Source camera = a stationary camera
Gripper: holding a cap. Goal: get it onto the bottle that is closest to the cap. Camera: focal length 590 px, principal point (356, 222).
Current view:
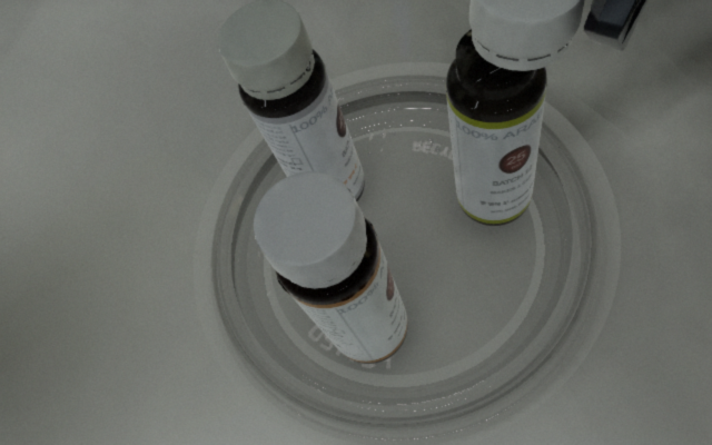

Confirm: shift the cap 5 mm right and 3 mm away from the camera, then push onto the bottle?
Not yet. That move goes the wrong way. Swing the cap's upper end 3° left and 2° towards the camera, pivoting on its lower end. Shift the cap 5 mm left and 3 mm away from the camera. Then slide it straight on.
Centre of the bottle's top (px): (495, 51)
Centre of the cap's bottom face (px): (521, 34)
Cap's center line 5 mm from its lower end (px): (524, 15)
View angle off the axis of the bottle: 42°
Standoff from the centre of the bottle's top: 9 mm
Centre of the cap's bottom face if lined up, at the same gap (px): (496, 22)
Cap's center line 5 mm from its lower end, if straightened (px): (522, 16)
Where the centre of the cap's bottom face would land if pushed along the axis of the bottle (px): (519, 62)
